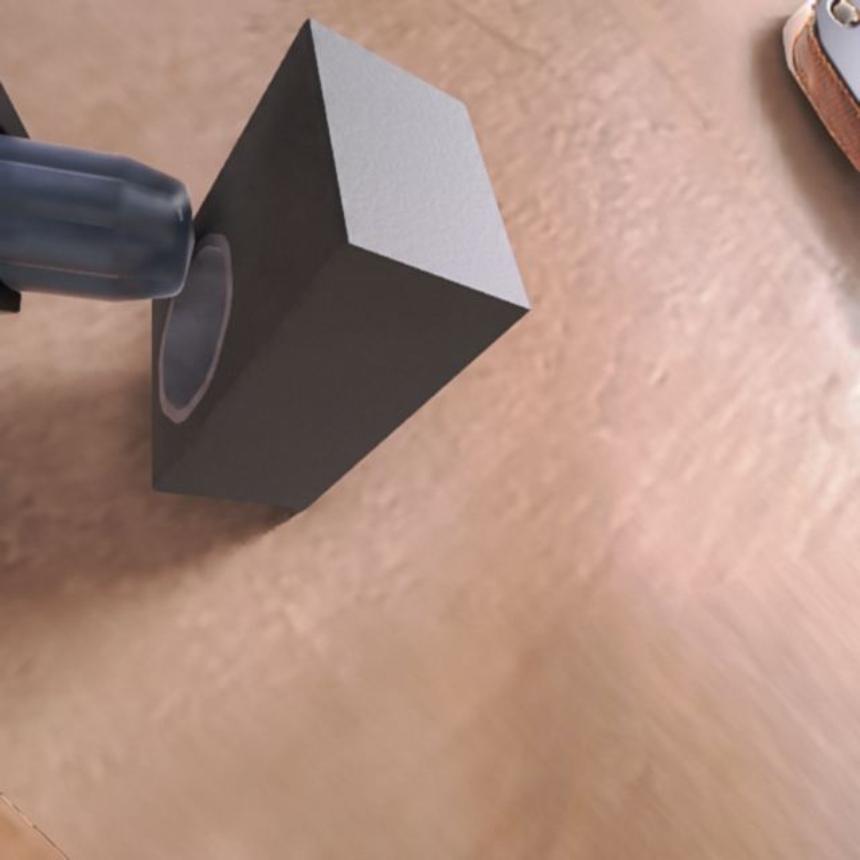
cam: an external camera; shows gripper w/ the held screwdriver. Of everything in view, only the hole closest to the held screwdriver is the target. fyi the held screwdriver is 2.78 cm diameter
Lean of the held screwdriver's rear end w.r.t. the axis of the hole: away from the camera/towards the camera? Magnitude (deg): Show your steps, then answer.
If it were straight, the held screwdriver would be seen about 74° from end-on
It's seen about 87° from end-on
Its rear end leans 87 - 74 = 13° away from the camera, so its leading end points towards the camera
Answer: 13° away

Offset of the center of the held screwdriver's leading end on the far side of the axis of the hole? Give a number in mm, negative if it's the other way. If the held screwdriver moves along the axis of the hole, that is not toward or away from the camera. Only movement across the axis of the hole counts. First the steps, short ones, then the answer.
Leading end at [194, 241], hole at [192, 327]
Gap along the axis ≈ 2.0 mm
Pushed straight in, it lands at [204, 244]
Its miss has a component of 8.2 px away from the camera
Scale that way ≈ 1.54 px/mm
Offset = 8.2 / 1.54 = 5.3 mm
Answer: 5.3

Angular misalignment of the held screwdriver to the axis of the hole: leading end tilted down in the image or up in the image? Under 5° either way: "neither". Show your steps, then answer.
Leading end at [194, 241]
20 mm back along its center line: [85, 225]
If it were straight, that would be at [89, 207]
The difference has a component of 17.4 px down in the image
At about 5.36 px/mm, that's 17.4 / 5.36 = 3.2 mm
Its rear end leans asin(3.2 / 20) = 9° that way, so its leading end points up in the image
Answer: Up
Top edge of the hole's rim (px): [213, 244]
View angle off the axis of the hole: 73°
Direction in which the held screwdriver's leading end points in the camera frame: [0.93, 0.06, 0.37]
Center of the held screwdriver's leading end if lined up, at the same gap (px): [182, 324]
